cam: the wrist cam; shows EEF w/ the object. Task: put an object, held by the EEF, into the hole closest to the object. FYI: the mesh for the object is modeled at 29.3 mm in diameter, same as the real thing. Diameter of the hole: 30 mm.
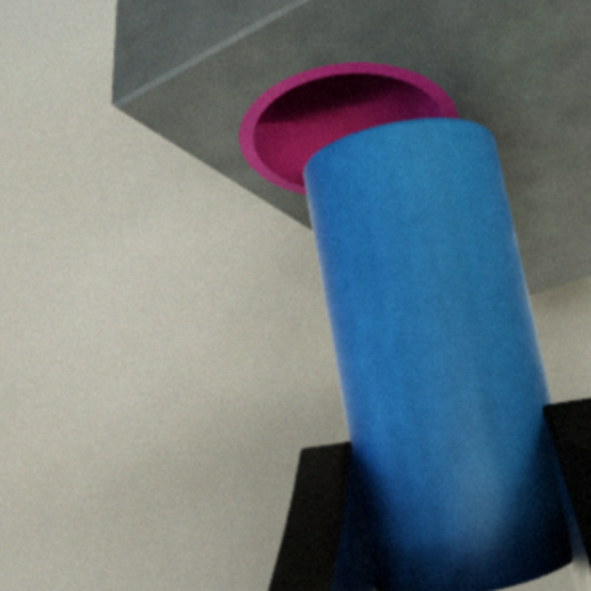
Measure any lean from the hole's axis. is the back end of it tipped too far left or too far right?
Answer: right
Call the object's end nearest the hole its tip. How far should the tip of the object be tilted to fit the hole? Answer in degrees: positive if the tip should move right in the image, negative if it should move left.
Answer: +2.9°
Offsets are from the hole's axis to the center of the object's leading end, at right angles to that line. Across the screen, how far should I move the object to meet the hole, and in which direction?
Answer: 6.9 mm to the left
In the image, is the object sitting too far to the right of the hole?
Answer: Yes
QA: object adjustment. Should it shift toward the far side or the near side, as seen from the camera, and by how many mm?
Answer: Far side, 2.2 mm
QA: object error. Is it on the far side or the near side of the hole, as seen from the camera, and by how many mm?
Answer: Near side, 2.2 mm
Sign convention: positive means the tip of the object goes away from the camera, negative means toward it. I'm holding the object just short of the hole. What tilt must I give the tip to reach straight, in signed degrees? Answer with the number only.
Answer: 16.3
